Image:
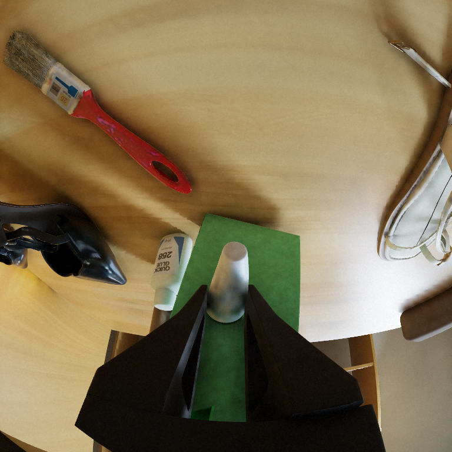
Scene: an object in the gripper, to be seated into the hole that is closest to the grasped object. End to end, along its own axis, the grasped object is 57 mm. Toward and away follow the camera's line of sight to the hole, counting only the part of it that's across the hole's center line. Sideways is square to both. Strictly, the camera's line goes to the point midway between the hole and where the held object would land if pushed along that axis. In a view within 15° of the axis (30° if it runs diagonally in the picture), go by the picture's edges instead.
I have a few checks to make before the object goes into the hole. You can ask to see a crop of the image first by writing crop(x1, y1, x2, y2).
crop(170, 240, 300, 370)
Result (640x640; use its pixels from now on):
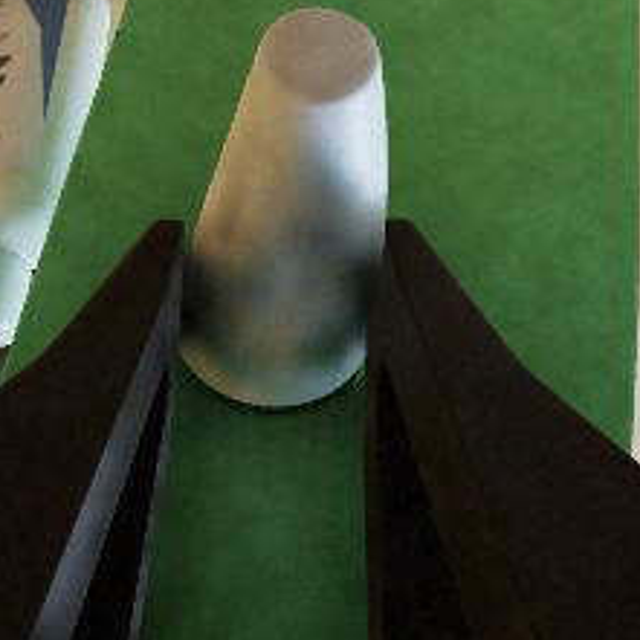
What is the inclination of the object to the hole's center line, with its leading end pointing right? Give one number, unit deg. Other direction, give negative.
4
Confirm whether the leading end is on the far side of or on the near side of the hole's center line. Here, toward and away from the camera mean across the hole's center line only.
near side
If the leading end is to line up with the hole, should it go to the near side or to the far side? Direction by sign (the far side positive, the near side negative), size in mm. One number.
4.7
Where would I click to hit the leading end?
[271, 319]
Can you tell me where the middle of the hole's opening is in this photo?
[269, 311]
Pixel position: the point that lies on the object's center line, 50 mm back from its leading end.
[312, 97]
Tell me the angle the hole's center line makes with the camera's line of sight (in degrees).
21°
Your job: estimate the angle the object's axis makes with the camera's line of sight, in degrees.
20°
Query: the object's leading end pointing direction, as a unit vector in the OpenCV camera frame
[-0.07, 0.65, 0.76]
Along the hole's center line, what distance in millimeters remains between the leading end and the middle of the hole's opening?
9.7 mm
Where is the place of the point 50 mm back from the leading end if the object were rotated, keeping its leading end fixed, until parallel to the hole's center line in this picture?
[359, 104]
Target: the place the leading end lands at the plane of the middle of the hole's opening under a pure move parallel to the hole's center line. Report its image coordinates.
[261, 345]
